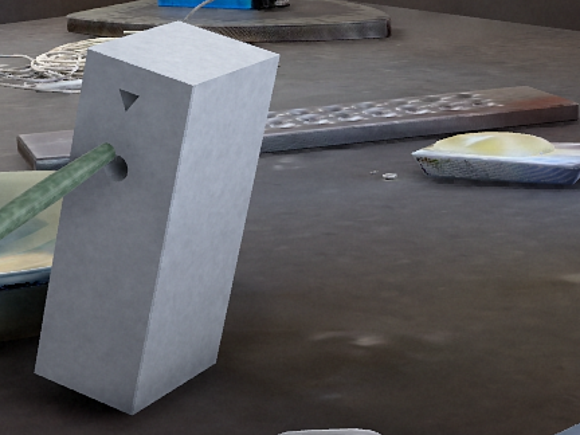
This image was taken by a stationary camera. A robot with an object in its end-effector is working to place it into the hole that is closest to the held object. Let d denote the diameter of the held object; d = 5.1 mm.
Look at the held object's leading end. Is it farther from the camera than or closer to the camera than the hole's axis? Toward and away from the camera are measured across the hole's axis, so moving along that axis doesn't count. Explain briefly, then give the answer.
Leading end at (109, 150), hole at (115, 168)
Gap along the axis ≈ 3.1 mm
Pushed straight in, it lands at (117, 146)
Its miss has a component of 9.6 px closer to the camera
Scale that way ≈ 3.94 px/mm
Offset = 9.6 / 3.94 = 2.4 mm
So: closer
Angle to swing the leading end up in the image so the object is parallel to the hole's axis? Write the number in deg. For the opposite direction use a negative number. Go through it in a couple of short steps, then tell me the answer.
Leading end at (109, 150)
30 mm back along its center line: (30, 203)
If it were straight, that would be at (29, 181)
The difference has a component of 21.0 px down in the image
At about 5.14 px/mm, that's 21.0 / 5.14 = 4.1 mm
Its back end leans asin(4.1 / 30) = 8° that way, so its leading end points up in the image
So: -8
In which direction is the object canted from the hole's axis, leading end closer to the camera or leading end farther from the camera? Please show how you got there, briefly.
If it were straight, the object would be seen about 34° from end-on
It's seen about 38° from end-on
Its back end leans 38 - 34 = 4° farther from the camera, so its leading end points closer to the camera
So: closer
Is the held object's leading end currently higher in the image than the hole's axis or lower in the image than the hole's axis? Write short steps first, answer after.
Leading end at (109, 150), hole at (115, 168)
Gap along the axis ≈ 3.1 mm
Pushed straight in, it lands at (117, 146)
Its miss has a component of 19.2 px up in the image
Scale that way ≈ 4.78 px/mm
Offset = 19.2 / 4.78 = 4.0 mm
So: higher
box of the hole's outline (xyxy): [104, 154, 127, 181]
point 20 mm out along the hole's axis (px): (64, 189)
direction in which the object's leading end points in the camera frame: [0.48, -0.41, 0.78]
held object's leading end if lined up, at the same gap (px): (108, 171)
